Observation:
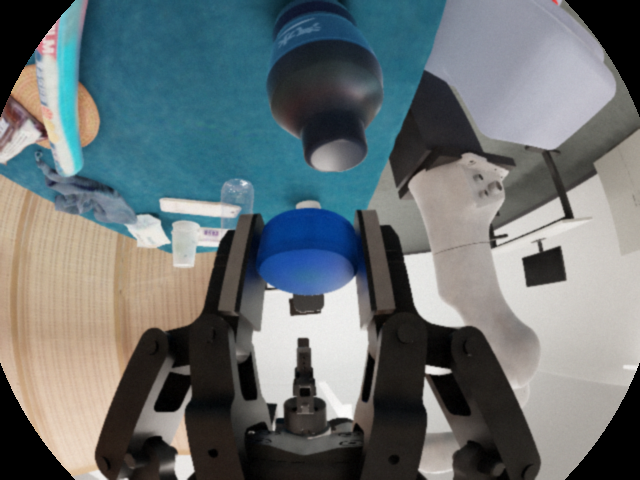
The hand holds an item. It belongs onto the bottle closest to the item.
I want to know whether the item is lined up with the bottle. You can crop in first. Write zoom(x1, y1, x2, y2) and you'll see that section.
zoom(170, 90, 400, 320)
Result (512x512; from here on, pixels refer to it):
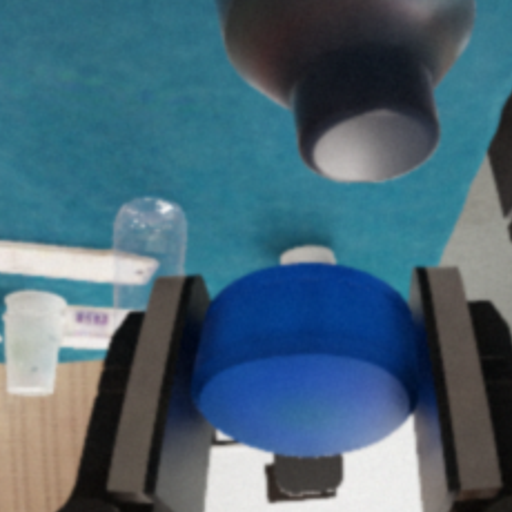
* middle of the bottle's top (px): (370, 150)
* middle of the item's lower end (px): (308, 334)
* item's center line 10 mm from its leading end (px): (307, 385)
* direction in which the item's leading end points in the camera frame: [-0.02, -0.77, 0.64]
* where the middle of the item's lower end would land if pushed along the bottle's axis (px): (293, 152)

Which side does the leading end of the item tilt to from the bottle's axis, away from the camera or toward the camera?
away

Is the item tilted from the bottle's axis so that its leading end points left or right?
right

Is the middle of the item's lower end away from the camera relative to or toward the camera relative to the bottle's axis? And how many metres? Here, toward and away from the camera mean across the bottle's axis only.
toward, 0.0023 m

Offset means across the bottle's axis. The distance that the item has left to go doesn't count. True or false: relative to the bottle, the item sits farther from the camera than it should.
False

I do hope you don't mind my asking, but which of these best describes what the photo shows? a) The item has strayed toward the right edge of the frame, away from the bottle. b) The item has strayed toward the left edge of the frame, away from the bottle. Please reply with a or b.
b
